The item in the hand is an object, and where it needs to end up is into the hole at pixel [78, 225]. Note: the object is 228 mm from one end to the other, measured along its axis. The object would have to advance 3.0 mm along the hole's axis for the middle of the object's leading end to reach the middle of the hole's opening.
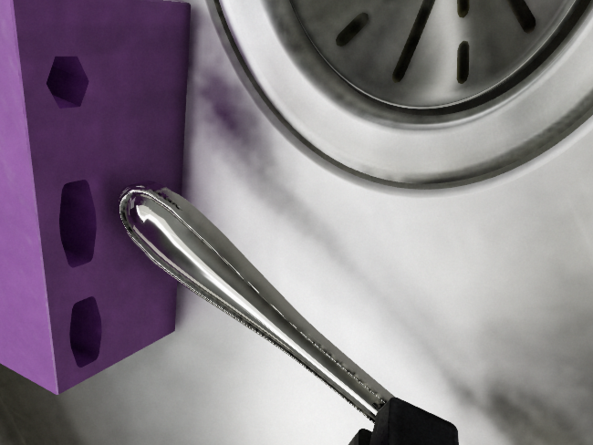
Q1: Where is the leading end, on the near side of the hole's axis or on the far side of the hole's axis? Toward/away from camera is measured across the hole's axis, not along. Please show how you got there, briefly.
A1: Leading end at [124, 194], hole at [78, 225]
Gap along the axis ≈ 3.0 mm
Pushed straight in, it lands at [115, 190]
Its miss has a component of 22.7 px to the far side
Scale that way ≈ 2.86 px/mm
Offset = 22.7 / 2.86 = 7.9 mm
Final answer: Far side
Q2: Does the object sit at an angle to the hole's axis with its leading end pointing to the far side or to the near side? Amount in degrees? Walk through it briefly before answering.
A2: If it were straight, the object would be seen about 50° from end-on
It's seen about 64° from end-on
Its tail end leans 64 - 50 = 14° to the far side, so its leading end points to the near side
Final answer: 14° to the near side
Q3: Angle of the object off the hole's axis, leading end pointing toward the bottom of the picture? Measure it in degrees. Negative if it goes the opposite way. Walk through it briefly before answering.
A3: Leading end at [124, 194]
50 mm back along its center line: [268, 313]
If it were straight, that would be at [280, 266]
The difference has a component of 47.5 px toward the bottom of the picture
At about 3.8 px/mm, that's 47.5 / 3.8 = 12.5 mm
Its tail end leans asin(12.5 / 50) = 14° that way, so its leading end points toward the top of the picture
Final answer: -14
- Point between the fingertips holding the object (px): [400, 435]
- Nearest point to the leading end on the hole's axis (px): [87, 229]
